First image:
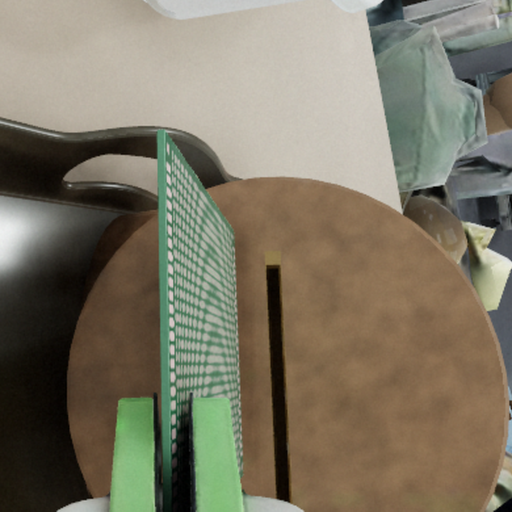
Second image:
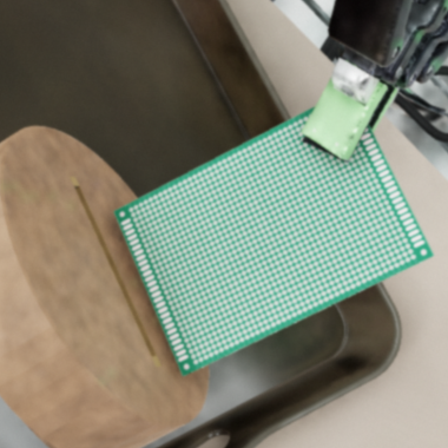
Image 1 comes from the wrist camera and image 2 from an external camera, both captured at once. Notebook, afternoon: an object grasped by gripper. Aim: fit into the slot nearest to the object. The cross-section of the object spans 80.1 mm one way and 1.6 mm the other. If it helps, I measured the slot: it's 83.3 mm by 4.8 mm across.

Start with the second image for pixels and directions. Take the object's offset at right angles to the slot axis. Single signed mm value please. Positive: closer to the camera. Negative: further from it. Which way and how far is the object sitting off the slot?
-10.3

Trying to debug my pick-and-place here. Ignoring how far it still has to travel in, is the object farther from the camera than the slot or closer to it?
Farther

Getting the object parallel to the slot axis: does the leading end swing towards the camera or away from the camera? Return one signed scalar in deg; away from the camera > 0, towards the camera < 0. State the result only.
4.8

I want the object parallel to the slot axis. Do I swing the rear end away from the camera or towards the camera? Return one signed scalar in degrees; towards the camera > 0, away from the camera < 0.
4.8

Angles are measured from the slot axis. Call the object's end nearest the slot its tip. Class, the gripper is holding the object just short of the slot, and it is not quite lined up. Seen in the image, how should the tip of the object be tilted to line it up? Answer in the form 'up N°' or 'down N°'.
down 3.3°

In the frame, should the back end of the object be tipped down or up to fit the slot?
up
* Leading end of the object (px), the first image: (236, 348)
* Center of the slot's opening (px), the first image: (278, 389)
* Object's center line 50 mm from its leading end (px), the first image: (215, 345)
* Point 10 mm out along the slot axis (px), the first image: (280, 391)
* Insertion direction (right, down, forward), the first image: [0.14, 0.18, 0.97]
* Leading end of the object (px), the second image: (147, 292)
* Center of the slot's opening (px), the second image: (114, 269)
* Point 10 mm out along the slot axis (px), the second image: (132, 258)
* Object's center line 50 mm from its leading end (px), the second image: (246, 242)
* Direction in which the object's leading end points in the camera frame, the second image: [-0.87, 0.45, 0.18]
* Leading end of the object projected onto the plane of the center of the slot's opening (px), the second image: (141, 296)
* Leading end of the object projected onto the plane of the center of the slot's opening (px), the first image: (236, 348)
